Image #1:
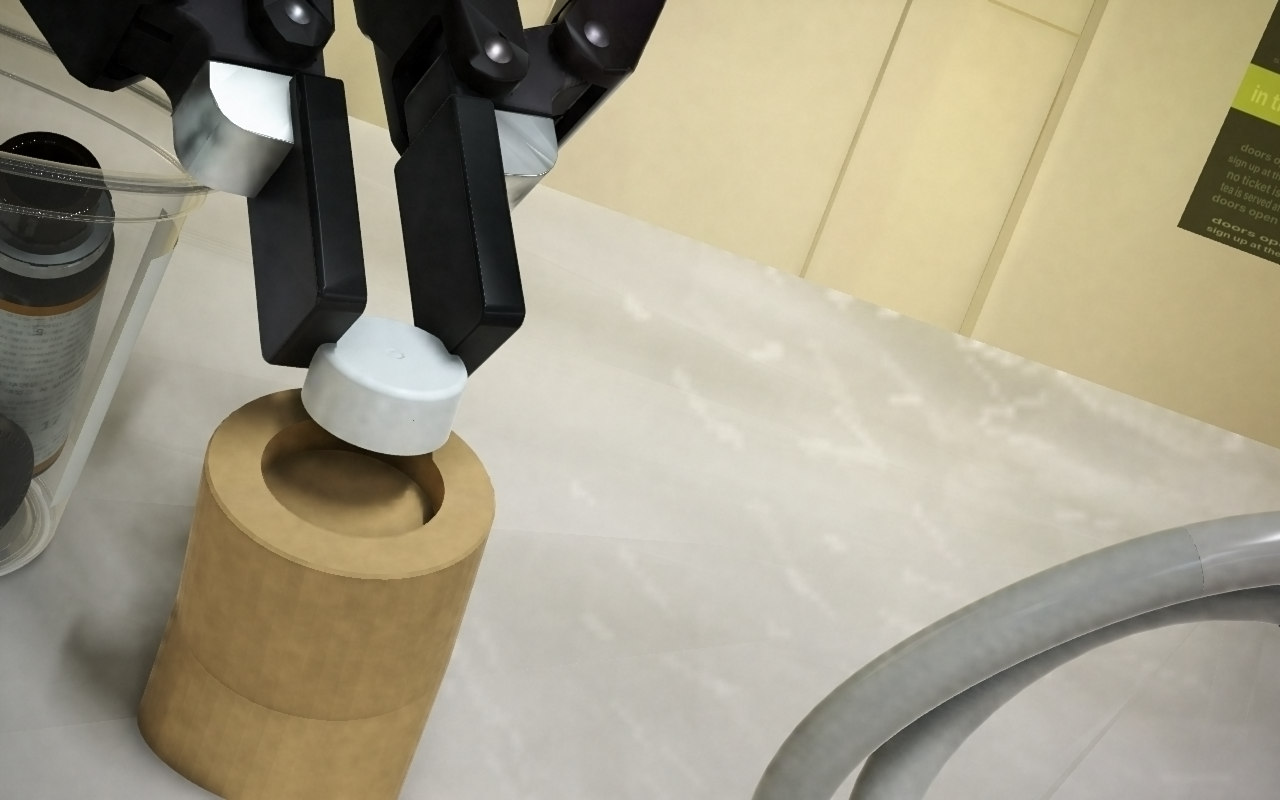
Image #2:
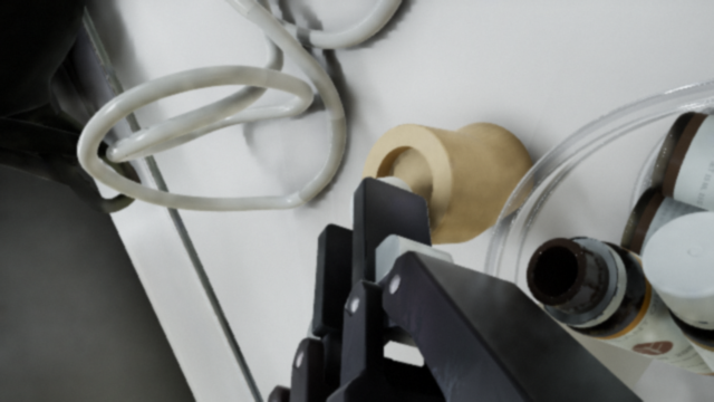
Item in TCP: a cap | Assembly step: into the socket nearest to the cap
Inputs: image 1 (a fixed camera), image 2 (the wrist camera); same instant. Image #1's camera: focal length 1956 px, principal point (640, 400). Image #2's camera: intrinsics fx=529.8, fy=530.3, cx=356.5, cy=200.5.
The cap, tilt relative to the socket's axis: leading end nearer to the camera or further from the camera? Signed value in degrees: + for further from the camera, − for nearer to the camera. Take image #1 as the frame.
-7

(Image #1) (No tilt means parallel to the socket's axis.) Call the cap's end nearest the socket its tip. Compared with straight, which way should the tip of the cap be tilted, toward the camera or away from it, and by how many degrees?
Away from the camera, 7°

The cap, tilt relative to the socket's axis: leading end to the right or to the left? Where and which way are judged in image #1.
left

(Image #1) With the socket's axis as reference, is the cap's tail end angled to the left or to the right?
right

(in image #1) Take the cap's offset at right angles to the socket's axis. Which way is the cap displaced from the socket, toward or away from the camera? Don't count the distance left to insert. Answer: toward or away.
away

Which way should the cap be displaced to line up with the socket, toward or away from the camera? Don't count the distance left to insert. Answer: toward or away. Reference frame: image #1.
toward
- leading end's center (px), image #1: (376, 412)
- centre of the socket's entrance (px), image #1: (353, 475)
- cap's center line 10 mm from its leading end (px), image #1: (395, 353)
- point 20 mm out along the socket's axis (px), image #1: (382, 362)
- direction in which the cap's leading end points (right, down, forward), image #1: [-0.34, 0.83, 0.44]
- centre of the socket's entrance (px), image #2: (402, 184)
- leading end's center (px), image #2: (393, 209)
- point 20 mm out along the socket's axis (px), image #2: (359, 182)
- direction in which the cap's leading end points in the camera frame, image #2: [0.75, -0.12, 0.65]
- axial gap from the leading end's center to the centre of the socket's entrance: 5 mm
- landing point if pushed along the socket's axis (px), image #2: (404, 210)
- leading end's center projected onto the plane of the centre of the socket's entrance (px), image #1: (368, 441)
